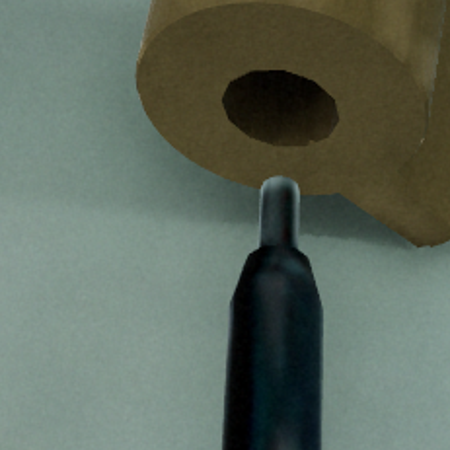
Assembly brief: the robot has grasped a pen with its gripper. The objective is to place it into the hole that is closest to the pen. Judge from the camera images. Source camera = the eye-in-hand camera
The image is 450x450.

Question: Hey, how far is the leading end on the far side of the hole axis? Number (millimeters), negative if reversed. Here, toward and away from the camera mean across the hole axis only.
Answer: 0.5

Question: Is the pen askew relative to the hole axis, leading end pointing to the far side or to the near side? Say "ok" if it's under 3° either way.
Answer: far side

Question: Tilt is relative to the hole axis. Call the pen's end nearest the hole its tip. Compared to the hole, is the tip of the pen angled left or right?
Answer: Left.

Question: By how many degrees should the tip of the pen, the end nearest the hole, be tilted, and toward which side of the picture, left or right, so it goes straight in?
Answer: 7° to the right
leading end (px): [280, 189]
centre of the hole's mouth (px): [280, 110]
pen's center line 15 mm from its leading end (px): [276, 291]
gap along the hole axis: 10.4 mm
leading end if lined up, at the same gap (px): [266, 184]
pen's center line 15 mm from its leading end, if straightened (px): [259, 302]
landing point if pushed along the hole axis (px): [293, 115]
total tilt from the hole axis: 12°
